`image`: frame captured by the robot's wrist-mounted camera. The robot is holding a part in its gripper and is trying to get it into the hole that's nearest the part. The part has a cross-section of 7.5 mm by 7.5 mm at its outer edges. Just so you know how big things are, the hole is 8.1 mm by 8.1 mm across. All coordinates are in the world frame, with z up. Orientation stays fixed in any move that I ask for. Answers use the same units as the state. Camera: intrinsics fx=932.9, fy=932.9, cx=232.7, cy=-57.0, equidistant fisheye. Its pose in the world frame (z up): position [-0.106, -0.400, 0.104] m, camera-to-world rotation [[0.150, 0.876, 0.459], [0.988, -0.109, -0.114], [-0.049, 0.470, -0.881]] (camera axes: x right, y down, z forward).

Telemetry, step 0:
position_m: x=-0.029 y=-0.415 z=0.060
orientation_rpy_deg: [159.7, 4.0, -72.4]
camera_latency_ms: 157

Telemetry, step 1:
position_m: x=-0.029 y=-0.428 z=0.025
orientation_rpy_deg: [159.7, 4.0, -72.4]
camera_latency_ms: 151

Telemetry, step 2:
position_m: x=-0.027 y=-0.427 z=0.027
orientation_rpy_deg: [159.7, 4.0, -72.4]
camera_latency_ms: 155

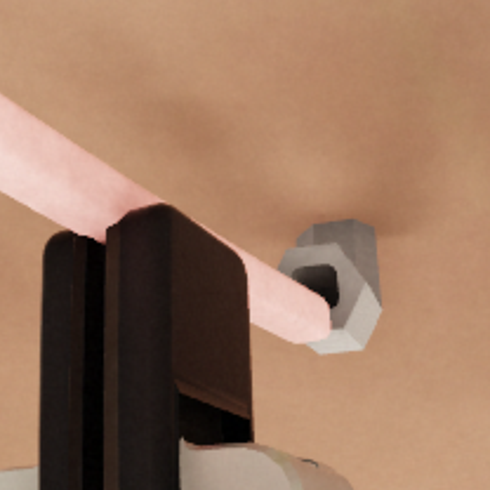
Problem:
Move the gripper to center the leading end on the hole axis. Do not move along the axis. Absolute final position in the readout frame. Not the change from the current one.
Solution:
x=-0.030 y=-0.427 z=0.022
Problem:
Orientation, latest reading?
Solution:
[159.7, 4.0, -72.4]
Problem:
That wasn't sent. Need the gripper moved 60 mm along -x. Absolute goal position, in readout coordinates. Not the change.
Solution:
x=-0.087 y=-0.427 z=0.027
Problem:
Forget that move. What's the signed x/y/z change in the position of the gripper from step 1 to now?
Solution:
x=0.002 y=0.001 z=0.002
